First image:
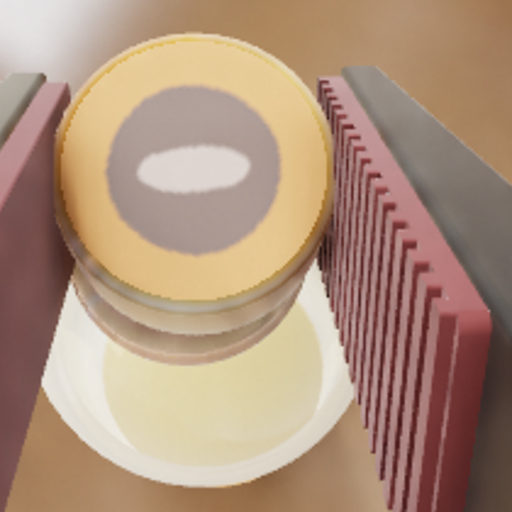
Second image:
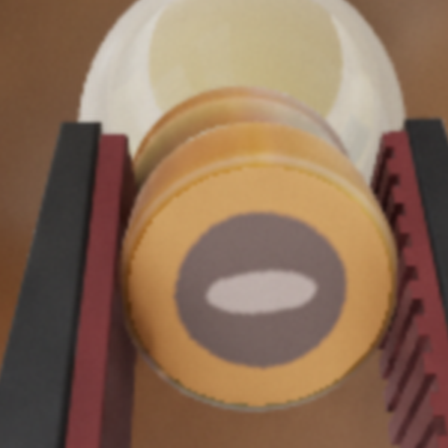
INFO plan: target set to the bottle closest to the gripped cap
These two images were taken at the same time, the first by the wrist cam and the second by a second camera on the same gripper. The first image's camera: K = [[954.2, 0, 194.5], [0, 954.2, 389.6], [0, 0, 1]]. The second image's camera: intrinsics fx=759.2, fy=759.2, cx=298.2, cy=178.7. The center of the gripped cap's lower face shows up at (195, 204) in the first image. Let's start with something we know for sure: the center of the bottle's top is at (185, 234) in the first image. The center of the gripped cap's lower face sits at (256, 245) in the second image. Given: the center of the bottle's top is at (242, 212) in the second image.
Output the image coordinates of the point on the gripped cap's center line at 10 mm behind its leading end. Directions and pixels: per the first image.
(194, 179)
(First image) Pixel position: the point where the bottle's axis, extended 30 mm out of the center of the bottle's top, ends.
(170, 157)
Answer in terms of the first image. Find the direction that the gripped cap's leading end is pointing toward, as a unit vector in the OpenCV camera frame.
[0.01, 0.09, 1.00]
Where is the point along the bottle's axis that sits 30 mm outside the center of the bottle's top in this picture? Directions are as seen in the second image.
(241, 305)
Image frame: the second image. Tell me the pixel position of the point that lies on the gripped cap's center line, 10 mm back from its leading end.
(260, 278)
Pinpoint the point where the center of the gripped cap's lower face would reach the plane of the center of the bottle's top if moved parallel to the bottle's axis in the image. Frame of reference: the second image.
(255, 211)
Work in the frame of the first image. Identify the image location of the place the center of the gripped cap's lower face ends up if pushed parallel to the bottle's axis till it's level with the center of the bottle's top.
(199, 233)
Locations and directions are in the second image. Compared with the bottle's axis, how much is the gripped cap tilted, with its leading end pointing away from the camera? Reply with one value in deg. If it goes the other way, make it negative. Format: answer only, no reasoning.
-1
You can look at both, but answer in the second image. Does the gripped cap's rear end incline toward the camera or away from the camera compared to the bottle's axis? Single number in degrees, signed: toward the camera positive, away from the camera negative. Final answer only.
-1
